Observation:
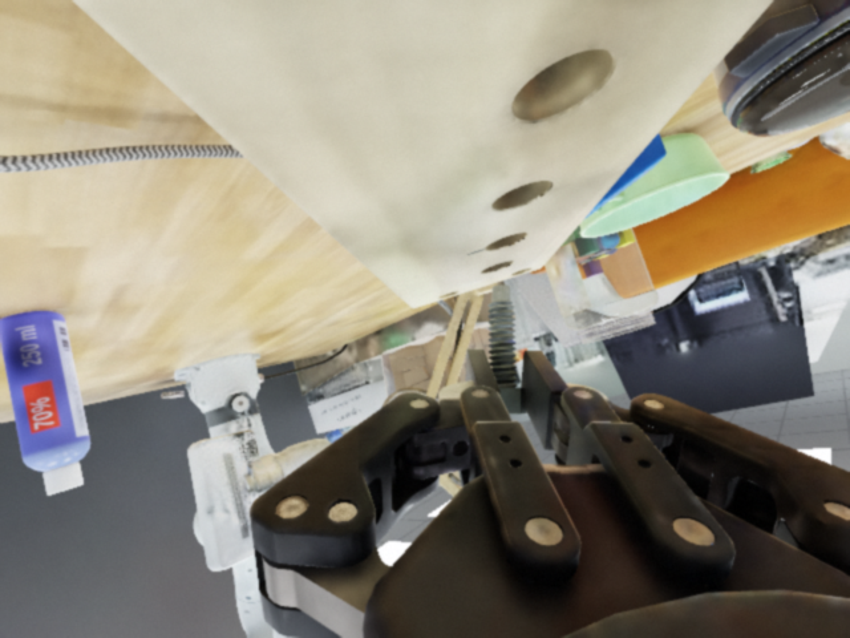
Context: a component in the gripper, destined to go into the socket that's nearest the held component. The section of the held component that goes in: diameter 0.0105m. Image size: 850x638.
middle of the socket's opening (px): [497, 267]
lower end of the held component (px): [501, 286]
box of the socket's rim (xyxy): [481, 261, 513, 273]
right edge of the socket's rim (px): [513, 261]
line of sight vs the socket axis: 80°
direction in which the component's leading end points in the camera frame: [0.01, -0.99, 0.17]
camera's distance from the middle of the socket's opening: 18.3 cm
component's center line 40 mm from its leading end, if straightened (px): [531, 379]
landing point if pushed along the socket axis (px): [495, 268]
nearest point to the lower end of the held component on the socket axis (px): [503, 285]

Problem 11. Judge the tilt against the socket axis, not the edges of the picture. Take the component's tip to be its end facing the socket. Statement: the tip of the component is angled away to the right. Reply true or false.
true

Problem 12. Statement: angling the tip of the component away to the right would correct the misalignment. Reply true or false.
false

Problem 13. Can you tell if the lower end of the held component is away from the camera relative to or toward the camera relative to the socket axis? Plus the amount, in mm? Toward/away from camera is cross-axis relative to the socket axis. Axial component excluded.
Unclear from this view: somewhere between 5.0 mm toward and 9.0 mm away. I'd look again from closer, or from another side.

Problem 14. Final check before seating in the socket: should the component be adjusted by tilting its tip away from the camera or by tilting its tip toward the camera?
It should be adjusted by tilting its tip 7° toward the camera.

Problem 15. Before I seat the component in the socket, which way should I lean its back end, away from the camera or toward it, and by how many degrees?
Away from the camera, by 7 degrees.
